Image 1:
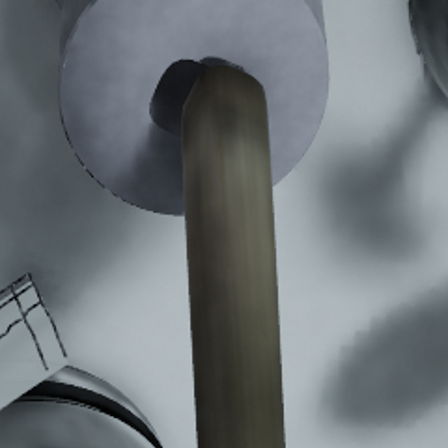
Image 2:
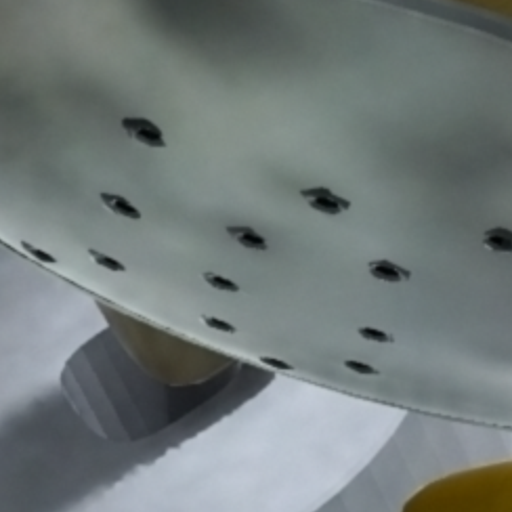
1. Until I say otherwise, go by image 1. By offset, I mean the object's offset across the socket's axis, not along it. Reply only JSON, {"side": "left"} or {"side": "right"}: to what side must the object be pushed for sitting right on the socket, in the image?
{"side": "left"}
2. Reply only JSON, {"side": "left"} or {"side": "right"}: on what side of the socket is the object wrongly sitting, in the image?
{"side": "right"}
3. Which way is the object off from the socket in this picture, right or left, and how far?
Right, 7.7 mm
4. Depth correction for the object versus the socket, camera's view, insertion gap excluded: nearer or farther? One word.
farther
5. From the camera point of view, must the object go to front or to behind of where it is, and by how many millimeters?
To behind, 3.5 mm
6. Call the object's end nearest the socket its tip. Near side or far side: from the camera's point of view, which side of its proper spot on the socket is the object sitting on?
Near side
